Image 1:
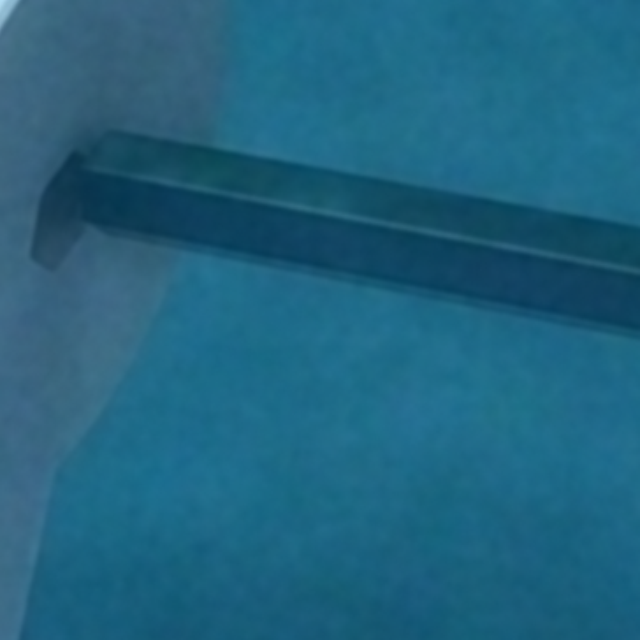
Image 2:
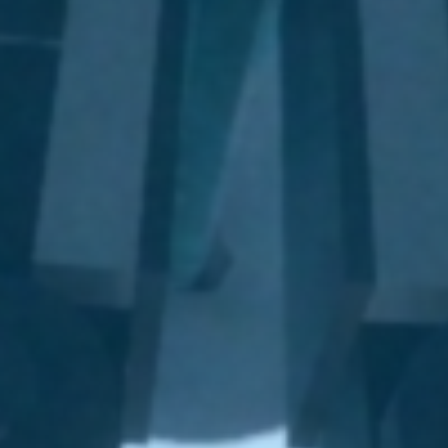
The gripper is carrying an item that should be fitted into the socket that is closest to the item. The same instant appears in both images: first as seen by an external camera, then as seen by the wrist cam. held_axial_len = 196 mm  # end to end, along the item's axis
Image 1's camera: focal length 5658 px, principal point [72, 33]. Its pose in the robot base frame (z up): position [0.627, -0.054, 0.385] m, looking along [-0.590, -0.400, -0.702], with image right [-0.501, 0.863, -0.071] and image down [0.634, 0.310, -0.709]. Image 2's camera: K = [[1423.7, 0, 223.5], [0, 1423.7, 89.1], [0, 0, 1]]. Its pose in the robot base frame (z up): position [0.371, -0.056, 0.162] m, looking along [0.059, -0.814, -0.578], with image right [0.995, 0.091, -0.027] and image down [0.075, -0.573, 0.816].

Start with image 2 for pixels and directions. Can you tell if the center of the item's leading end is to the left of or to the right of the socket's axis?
left

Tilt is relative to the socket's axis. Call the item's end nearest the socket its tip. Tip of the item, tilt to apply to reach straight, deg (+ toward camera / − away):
13°

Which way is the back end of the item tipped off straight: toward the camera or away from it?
The back end is tipped toward the camera.

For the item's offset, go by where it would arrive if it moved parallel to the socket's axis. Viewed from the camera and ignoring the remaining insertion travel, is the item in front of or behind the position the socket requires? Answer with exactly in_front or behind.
in_front

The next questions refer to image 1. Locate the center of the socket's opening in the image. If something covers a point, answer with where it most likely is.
[65, 209]

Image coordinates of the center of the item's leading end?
[105, 181]

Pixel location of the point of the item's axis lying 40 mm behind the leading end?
[560, 268]

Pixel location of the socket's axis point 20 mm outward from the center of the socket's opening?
[294, 294]

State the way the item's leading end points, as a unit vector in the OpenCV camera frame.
[-0.82, -0.14, 0.55]

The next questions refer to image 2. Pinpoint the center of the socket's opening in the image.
[193, 258]

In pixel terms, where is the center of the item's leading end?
[174, 260]

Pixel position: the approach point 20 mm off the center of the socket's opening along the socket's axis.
[205, 180]

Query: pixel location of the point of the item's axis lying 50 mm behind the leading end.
[200, 126]

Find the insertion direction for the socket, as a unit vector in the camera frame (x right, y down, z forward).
[-0.09, 0.57, 0.81]

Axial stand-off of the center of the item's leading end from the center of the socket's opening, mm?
2.2 mm

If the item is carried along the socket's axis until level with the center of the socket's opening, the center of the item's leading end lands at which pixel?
[173, 267]

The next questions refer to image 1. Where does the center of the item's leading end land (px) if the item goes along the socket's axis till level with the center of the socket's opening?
[81, 172]

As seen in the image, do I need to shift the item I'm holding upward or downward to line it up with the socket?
downward

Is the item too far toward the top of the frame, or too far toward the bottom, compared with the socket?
Too far toward the top
